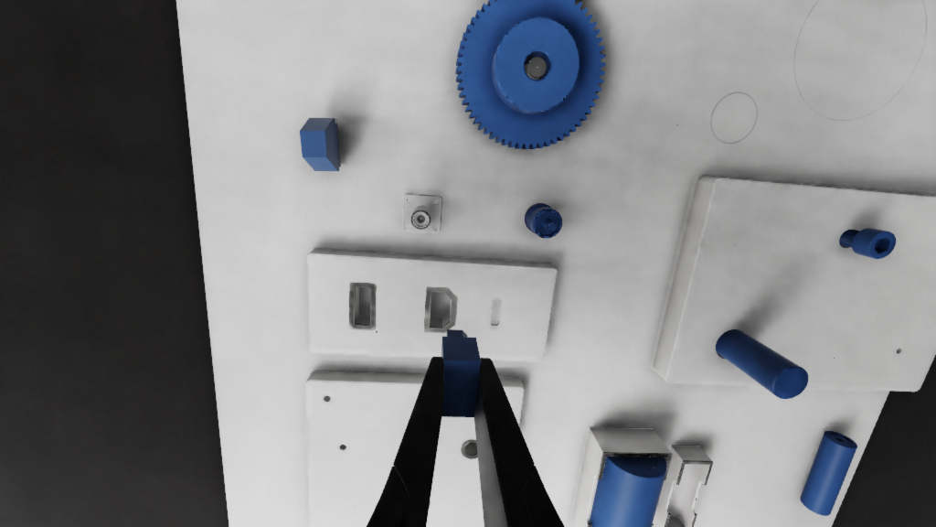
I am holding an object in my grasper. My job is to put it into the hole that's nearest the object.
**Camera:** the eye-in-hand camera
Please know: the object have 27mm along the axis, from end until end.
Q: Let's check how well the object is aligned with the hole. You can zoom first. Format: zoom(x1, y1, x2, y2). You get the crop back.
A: zoom(350, 240, 530, 420)
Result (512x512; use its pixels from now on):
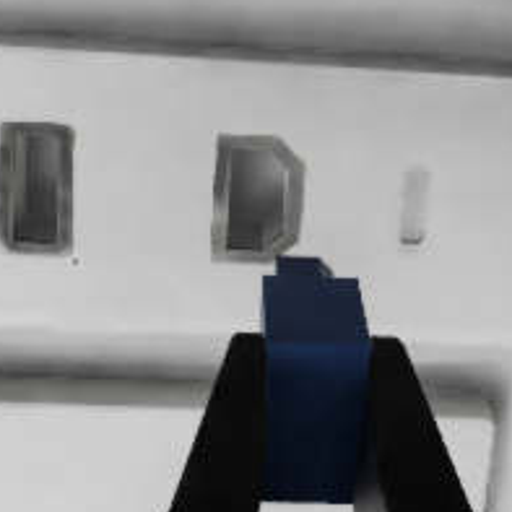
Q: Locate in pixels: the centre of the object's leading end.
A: (300, 311)
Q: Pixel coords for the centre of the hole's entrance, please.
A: (257, 201)
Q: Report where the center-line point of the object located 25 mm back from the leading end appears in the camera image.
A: (311, 416)
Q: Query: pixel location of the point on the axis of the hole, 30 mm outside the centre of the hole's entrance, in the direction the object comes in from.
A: (259, 282)
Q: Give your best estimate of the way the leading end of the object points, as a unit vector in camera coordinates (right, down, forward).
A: [-0.08, -0.28, 0.96]
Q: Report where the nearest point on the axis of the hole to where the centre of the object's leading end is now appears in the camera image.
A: (259, 311)
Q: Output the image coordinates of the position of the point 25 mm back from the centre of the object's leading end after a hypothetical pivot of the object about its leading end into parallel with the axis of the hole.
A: (310, 416)
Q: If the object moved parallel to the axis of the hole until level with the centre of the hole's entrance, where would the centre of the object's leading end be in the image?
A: (291, 201)
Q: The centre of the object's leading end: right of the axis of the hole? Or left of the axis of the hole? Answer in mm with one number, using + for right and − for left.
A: +5.6
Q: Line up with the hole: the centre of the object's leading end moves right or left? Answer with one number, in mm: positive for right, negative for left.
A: -5.6
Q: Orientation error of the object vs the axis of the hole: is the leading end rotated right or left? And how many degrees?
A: 0°
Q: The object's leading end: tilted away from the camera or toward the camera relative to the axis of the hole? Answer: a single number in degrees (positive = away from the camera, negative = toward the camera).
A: 0
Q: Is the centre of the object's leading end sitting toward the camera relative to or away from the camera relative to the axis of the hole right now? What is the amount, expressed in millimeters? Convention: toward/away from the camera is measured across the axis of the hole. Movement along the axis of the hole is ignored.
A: away, 0.4 mm
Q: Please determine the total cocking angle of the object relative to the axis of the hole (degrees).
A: 0°
